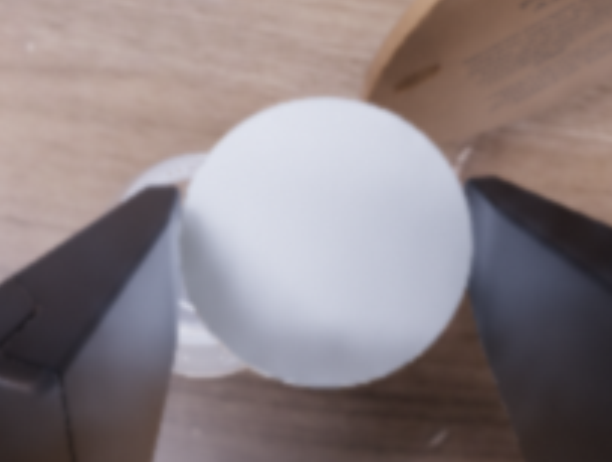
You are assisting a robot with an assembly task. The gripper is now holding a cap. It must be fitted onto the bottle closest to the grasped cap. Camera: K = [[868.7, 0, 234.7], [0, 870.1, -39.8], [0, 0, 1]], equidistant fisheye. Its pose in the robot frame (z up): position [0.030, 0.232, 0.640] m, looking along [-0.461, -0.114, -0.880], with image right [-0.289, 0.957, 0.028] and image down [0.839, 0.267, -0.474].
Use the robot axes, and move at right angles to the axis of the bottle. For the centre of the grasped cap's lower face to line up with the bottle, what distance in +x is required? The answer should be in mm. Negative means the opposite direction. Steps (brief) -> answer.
Move right ≈ -15.9 mm, along [-0.29, 0.96, 0.00]
Move down in the image ≈ -6.6 mm, along [0.96, 0.29, 0.00]
x: -15.9 × -0.29 + -6.6 × 0.96 = -1.7 mm
So: -1.7
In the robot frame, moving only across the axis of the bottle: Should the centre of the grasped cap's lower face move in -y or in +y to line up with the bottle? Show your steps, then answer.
Move right ≈ -15.9 mm, along [-0.29, 0.96, 0.00]
Move down in the image ≈ -6.6 mm, along [0.96, 0.29, 0.00]
y: -15.9 × 0.96 + -6.6 × 0.29 = -17.2 mm
So: -y
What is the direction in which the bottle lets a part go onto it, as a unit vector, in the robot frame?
[0.00, 0.00, -1.00]
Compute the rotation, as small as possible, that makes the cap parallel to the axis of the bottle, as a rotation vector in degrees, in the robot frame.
[0, -3, 0]
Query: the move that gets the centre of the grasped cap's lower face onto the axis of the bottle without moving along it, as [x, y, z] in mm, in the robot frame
[-1.7, -17.2, 0.0]
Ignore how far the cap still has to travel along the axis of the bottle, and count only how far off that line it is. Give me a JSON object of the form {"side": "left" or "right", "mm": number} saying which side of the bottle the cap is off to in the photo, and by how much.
{"side": "right", "mm": 15.9}
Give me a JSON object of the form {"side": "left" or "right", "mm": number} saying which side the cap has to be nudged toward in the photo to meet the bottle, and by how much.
{"side": "left", "mm": 15.9}
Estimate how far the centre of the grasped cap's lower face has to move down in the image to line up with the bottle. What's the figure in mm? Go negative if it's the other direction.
-6.6
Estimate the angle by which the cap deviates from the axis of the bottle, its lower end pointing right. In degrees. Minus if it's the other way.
1
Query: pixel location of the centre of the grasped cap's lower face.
[314, 255]
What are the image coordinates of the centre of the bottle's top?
[202, 239]
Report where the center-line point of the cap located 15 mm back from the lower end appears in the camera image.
[326, 241]
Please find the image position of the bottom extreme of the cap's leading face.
[316, 384]
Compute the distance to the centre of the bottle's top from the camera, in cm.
14.8 cm
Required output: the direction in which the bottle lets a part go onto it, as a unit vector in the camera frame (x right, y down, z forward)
[-0.03, 0.47, 0.88]
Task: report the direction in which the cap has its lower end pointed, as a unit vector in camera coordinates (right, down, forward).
[-0.01, 0.44, 0.90]
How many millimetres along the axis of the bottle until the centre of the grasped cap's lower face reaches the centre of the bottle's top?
Hard to tell when looking along the axis: about 12 to 28 mm. A look from the side would help.
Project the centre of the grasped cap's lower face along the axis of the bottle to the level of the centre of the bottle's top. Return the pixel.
[297, 277]
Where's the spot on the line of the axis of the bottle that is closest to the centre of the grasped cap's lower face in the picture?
[200, 209]
